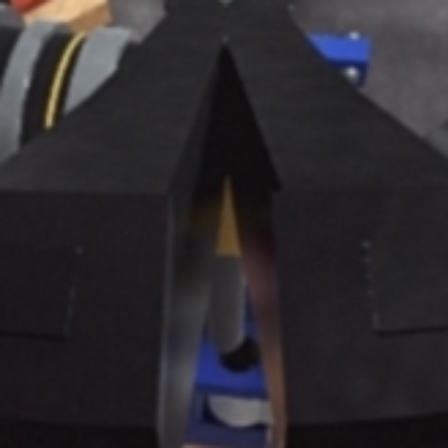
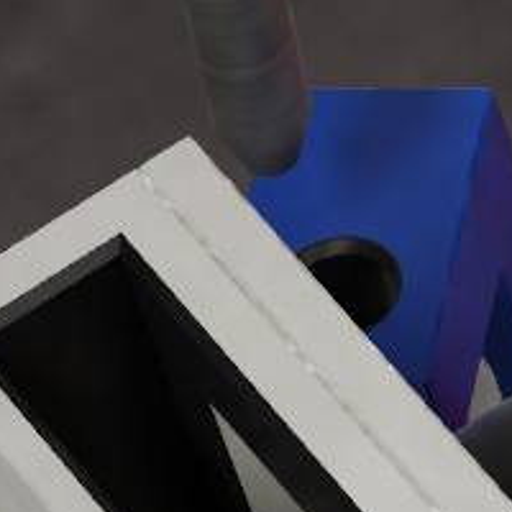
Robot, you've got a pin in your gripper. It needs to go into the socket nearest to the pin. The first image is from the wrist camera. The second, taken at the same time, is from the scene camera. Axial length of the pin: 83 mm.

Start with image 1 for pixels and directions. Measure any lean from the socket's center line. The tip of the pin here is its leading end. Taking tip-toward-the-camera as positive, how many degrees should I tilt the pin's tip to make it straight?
-6 degrees
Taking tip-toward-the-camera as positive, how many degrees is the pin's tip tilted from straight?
6 degrees
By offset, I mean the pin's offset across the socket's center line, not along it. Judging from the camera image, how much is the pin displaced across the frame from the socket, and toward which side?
3 mm toward the left
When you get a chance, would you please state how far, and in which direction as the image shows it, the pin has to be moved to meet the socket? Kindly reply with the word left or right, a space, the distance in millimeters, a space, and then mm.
right 3 mm
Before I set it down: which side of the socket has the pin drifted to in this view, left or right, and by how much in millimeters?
Left, 3 millimeters
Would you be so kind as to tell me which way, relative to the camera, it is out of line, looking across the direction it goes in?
Toward the camera
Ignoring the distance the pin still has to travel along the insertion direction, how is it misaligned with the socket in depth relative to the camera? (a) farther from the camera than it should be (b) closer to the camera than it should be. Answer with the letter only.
b
